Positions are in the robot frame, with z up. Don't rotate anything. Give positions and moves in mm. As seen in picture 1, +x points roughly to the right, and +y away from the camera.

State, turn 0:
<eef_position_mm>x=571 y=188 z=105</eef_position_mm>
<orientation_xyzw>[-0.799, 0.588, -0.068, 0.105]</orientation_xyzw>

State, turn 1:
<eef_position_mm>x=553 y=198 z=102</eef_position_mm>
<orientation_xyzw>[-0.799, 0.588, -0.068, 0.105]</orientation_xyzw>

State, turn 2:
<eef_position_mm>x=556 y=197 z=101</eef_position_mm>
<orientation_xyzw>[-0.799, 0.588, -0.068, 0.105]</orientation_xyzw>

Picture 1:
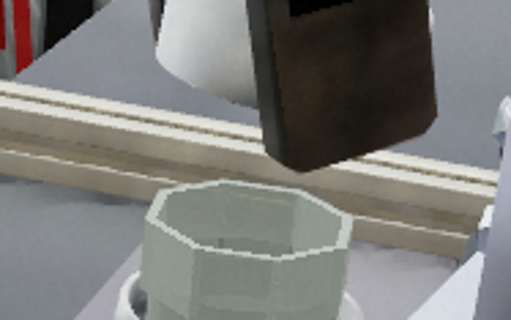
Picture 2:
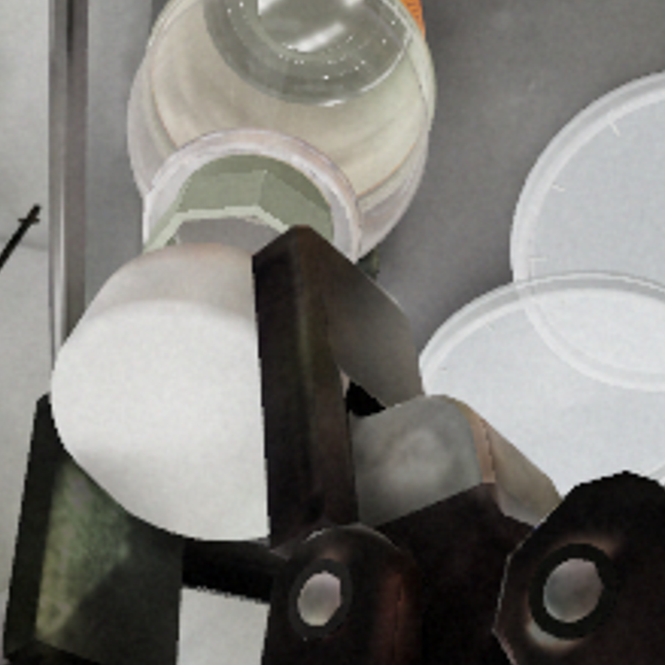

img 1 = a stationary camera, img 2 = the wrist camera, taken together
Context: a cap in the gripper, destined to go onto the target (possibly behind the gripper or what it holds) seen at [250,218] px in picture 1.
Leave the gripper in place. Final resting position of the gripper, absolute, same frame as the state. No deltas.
x=556 y=197 z=101
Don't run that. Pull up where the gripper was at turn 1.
x=553 y=198 z=102
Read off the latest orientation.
[-0.799, 0.588, -0.068, 0.105]
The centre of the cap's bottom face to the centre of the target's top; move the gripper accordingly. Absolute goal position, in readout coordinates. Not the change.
x=554 y=199 z=81
